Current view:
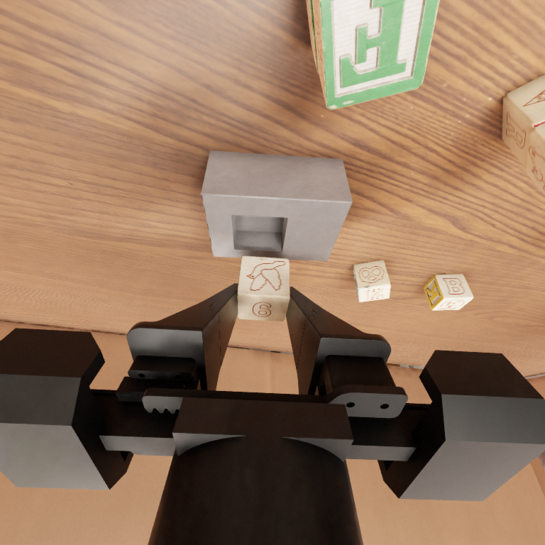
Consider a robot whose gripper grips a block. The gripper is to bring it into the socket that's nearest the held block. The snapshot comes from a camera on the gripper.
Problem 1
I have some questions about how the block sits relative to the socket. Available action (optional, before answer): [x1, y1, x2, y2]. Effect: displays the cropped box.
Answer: [150, 200, 330, 380]
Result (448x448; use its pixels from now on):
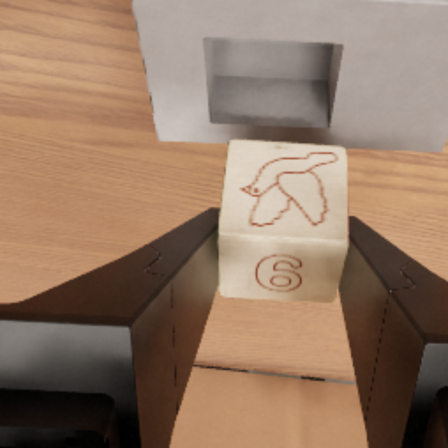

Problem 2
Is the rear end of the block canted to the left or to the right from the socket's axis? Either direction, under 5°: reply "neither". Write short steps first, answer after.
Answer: Leading end at x=284, y=176
20 mm back along its center line: x=281, y=238
If it were straight, that would be at x=283, y=242
The difference has a component of 2.0 px to the left
At about 3.94 px/mm, that's 2.0 / 3.94 = 0.5 mm
Its rear end leans asin(0.5 / 20) = 1° that way, so its leading end points to the right
So: neither

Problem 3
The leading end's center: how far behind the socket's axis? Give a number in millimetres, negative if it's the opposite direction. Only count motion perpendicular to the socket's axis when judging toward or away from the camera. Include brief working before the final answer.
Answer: Leading end at x=284, y=176, socket at x=271, y=86
Gap along the axis ≈ 16.5 mm
Pushed straight in, it lands at x=285, y=127
Its miss has a component of 40.8 px away from the viewer
Scale that way ≈ 2.33 px/mm
Offset = 40.8 / 2.33 = 17.5 mm
So: 17.5

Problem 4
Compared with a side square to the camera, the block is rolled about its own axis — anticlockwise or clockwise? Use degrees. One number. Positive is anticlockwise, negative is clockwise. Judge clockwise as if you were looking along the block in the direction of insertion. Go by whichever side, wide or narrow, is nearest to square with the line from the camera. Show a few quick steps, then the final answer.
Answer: Across its leading end, its midline runs from x=229, y=172 to x=340, y=180
Square to the camera, that would run from x=229, y=173 to x=340, y=179
So it's rolled about 1° clockwise
So: -1

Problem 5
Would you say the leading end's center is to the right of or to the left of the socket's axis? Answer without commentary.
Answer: Right

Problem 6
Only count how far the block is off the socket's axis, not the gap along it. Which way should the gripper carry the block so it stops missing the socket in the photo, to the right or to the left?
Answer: It should carry it to the left.

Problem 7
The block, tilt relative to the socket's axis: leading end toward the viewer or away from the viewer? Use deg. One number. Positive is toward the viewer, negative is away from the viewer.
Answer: -5

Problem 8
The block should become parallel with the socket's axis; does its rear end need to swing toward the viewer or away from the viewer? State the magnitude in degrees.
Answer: 5° away

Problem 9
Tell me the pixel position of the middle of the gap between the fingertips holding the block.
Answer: x=289, y=223

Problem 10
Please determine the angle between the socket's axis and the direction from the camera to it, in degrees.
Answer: 49

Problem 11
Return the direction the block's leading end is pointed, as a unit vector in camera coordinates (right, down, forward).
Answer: [0.02, -0.79, 0.61]
